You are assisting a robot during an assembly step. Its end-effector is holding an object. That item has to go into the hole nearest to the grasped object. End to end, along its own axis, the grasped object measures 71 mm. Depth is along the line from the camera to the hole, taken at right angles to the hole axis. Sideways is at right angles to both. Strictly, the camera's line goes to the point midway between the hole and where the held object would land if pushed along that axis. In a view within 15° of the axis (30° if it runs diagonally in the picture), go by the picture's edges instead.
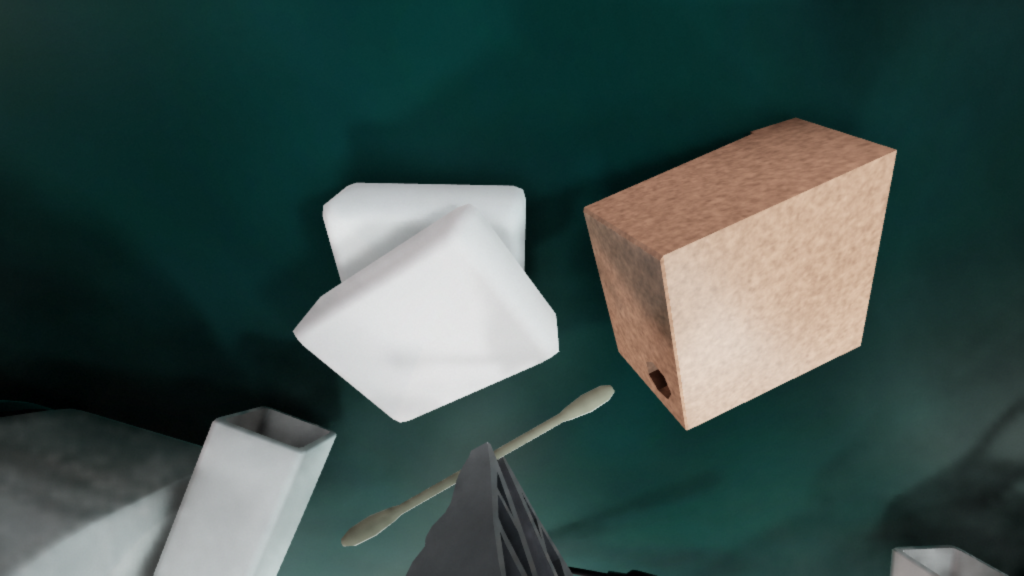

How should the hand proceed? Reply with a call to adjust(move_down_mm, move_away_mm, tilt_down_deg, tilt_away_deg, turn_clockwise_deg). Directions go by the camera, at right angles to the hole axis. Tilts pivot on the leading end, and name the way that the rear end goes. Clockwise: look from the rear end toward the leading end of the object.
adjust(2.7, 2.5, -4, -1, 0)
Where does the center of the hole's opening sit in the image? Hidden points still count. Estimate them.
[658, 379]
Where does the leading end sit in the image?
[612, 388]
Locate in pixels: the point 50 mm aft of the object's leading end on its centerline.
[426, 494]
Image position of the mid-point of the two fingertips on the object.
[487, 452]
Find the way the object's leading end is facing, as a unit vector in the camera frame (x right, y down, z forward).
[0.88, -0.47, 0.08]
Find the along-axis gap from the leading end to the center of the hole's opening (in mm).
11.7 mm
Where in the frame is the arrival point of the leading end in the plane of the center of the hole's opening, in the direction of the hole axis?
[655, 368]
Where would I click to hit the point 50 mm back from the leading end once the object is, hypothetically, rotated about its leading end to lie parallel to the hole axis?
[420, 479]
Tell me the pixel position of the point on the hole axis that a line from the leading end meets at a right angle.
[616, 399]
